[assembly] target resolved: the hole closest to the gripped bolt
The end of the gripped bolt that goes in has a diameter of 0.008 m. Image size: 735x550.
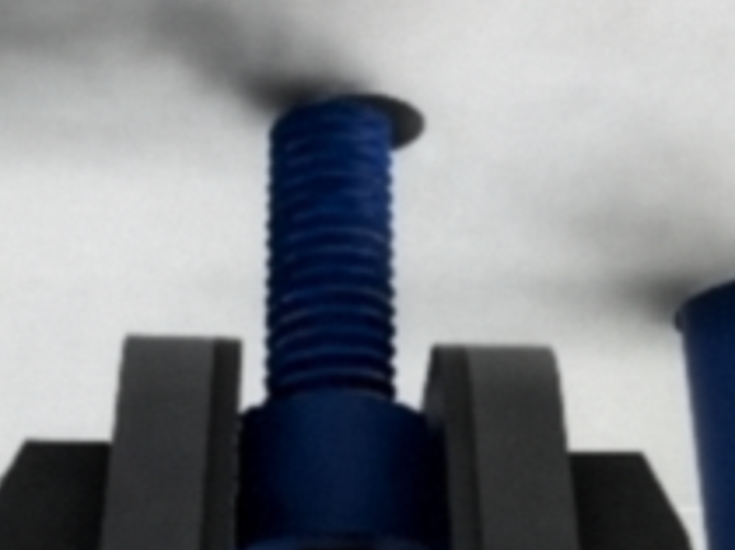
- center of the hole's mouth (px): [357, 126]
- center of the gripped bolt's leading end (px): [330, 128]
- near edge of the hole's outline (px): [357, 95]
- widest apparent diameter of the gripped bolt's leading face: 124 px
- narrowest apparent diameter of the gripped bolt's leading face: 58 px
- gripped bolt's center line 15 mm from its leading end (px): [330, 345]
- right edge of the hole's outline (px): [423, 126]
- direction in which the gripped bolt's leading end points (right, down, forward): [-0.03, -0.80, 0.59]
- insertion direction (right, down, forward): [-0.03, -0.81, 0.59]
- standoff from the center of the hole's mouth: 1.6 mm
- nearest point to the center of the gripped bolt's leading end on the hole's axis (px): [357, 148]
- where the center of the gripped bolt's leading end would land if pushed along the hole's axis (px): [330, 106]
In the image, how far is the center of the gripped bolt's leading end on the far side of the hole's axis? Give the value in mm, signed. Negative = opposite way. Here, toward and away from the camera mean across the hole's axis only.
-3.0
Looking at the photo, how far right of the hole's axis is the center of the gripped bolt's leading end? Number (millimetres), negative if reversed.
-1.8
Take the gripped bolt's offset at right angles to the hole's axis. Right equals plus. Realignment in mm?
1.8 mm
